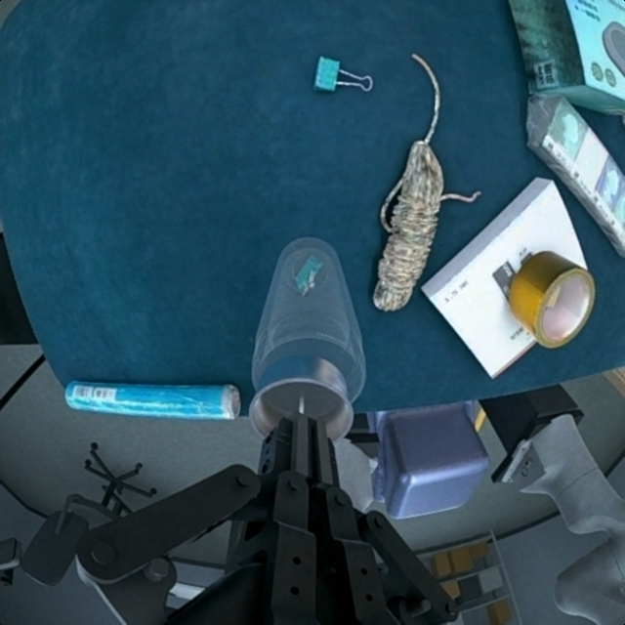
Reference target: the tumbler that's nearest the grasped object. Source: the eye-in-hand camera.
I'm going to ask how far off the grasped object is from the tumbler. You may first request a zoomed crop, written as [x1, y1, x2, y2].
[200, 290, 400, 490]
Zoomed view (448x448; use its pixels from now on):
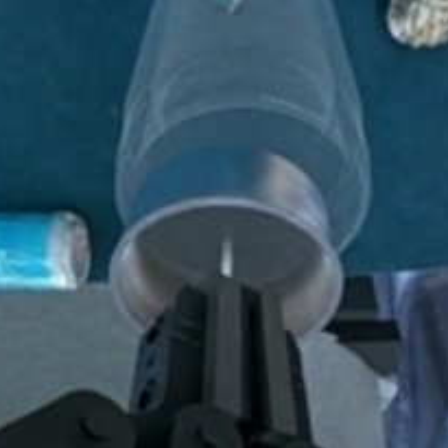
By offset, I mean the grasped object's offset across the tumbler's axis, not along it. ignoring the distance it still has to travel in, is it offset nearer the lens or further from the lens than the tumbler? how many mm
further from the lens, 5 mm
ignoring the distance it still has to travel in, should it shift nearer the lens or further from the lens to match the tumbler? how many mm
nearer the lens, 5 mm
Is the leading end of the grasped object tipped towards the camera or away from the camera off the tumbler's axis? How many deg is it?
3 deg away
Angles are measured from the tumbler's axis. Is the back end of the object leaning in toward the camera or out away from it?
toward
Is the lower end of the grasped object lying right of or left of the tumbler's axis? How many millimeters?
4 mm left
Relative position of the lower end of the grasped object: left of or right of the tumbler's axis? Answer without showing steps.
Left
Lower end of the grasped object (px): (228, 227)
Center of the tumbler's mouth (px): (243, 203)
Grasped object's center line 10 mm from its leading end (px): (227, 254)
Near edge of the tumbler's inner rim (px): (245, 107)
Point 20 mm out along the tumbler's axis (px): (243, 263)
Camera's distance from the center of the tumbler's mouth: 16.3 cm
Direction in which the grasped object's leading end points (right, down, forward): [0.00, -0.42, 0.91]
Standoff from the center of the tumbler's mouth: 3 mm
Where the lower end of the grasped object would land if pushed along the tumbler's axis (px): (228, 219)
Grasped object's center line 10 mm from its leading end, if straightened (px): (227, 256)
